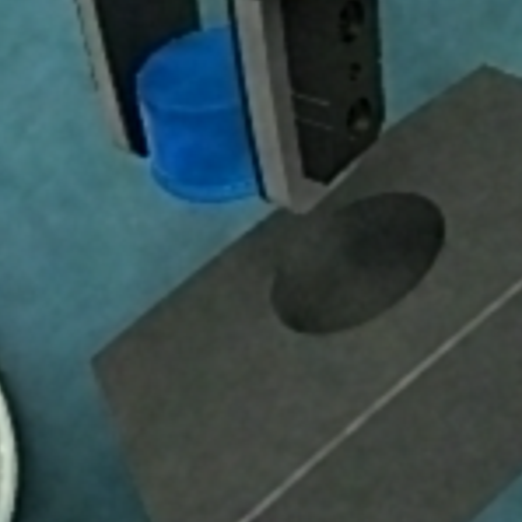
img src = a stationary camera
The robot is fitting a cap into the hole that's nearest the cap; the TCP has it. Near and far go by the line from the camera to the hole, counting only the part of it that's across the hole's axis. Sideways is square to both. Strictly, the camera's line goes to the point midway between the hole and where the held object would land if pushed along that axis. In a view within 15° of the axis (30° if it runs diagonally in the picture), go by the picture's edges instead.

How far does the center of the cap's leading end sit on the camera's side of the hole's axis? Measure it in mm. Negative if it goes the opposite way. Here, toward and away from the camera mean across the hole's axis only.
-19.2
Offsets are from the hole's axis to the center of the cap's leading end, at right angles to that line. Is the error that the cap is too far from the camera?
Yes
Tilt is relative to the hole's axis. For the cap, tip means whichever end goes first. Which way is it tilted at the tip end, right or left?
left
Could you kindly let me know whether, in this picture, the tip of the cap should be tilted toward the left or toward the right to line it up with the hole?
The tip should be tilted toward the right.
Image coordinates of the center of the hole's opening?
(355, 257)
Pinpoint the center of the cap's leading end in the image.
(236, 150)
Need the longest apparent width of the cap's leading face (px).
177
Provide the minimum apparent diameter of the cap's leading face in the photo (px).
95
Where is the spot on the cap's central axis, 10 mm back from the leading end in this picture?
(226, 99)
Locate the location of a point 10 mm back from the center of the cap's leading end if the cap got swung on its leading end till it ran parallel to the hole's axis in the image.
(210, 103)
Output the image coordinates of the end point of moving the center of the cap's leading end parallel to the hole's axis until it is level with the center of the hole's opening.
(287, 236)
